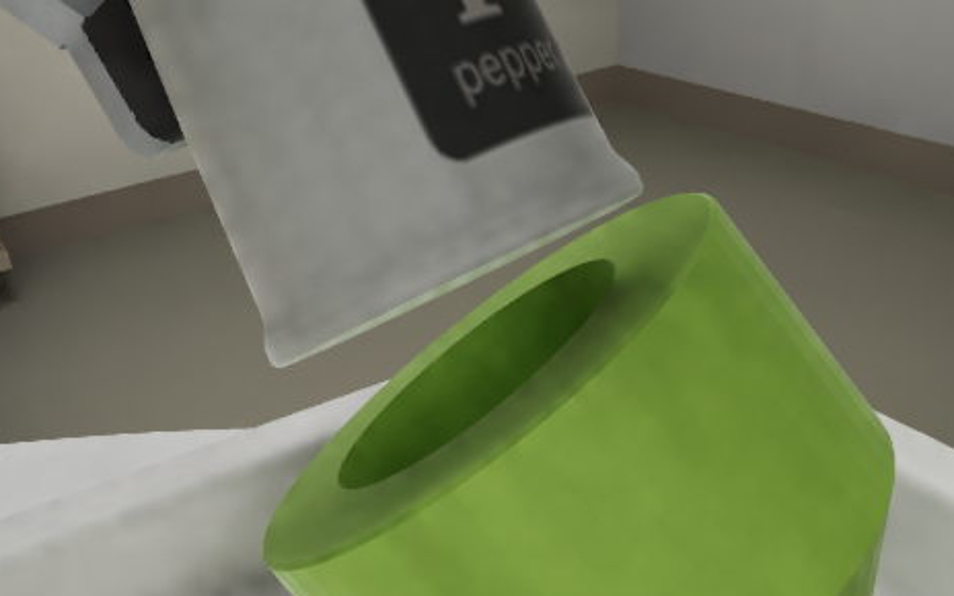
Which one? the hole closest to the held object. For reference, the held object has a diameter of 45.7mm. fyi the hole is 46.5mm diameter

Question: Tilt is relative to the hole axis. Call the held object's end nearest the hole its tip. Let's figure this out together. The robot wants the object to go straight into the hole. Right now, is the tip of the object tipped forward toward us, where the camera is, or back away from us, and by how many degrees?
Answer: Forward toward us, 9 degrees.
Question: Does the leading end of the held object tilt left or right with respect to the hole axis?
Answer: left
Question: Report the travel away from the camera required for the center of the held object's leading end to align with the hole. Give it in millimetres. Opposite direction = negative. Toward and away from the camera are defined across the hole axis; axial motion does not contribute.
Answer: 19
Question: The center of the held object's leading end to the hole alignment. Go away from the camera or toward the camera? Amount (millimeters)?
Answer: 19 mm away
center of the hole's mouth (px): (469, 371)
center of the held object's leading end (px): (455, 284)
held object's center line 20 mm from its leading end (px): (380, 124)
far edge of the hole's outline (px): (452, 345)
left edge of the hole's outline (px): (337, 479)
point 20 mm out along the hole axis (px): (375, 257)
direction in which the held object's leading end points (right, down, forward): [0.43, 0.90, 0.04]
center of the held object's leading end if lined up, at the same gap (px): (408, 297)
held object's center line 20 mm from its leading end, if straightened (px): (343, 146)
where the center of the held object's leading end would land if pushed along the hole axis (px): (525, 370)
